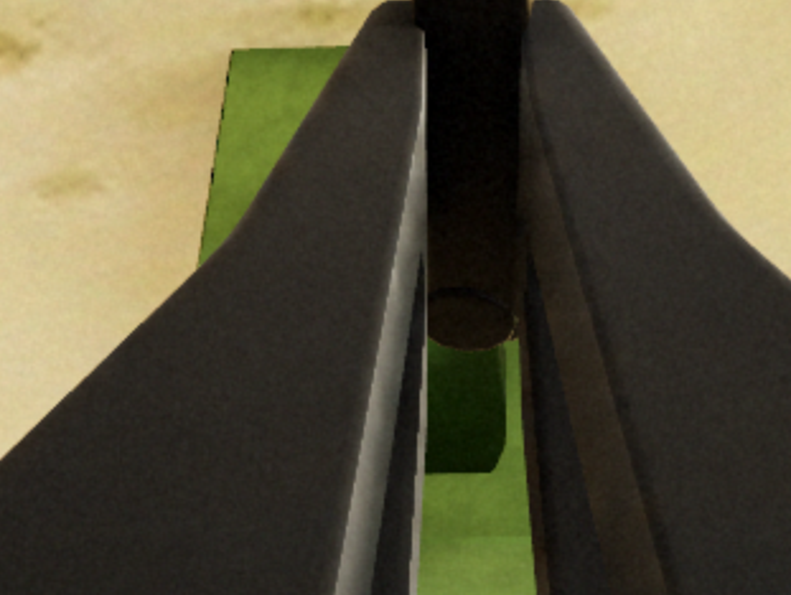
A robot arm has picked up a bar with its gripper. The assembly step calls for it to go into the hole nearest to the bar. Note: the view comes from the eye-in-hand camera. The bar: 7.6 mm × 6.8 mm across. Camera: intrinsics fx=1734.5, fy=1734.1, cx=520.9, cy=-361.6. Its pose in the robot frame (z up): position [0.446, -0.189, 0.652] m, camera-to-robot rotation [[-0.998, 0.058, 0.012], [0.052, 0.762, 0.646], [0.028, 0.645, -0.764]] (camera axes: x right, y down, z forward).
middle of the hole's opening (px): (427, 399)
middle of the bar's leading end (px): (477, 312)
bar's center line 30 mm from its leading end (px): (474, 17)
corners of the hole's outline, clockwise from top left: (354, 331), (506, 327), (505, 472), (343, 476)
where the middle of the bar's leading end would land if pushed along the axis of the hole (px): (491, 415)
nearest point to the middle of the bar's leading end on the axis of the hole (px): (408, 296)
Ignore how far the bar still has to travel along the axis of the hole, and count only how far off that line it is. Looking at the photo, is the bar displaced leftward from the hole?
No
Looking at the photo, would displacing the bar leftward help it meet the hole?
Yes
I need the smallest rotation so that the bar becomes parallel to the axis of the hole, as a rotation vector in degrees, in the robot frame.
[-6, 0, 4]
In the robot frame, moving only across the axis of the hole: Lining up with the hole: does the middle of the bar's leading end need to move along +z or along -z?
-z
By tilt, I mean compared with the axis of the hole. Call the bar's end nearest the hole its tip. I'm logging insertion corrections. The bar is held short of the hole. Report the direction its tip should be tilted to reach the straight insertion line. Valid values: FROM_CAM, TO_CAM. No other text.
FROM_CAM
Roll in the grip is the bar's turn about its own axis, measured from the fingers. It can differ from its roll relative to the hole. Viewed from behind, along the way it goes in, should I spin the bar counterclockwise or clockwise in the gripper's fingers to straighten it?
counterclockwise
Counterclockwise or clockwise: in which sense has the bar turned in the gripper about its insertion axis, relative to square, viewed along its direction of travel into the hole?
Clockwise
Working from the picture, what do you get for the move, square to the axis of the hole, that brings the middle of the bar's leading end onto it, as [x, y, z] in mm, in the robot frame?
[5.0, 0.0, -1.6]
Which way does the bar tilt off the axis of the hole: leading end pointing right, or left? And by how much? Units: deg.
left, 4°
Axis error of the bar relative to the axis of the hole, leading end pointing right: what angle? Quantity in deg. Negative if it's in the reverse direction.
-4
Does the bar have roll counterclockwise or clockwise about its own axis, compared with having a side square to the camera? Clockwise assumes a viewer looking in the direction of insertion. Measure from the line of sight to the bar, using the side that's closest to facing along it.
clockwise
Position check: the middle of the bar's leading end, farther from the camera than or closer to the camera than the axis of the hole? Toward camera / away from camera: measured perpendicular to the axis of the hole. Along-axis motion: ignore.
closer
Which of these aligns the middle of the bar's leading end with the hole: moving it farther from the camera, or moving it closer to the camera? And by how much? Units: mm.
farther, 2 mm
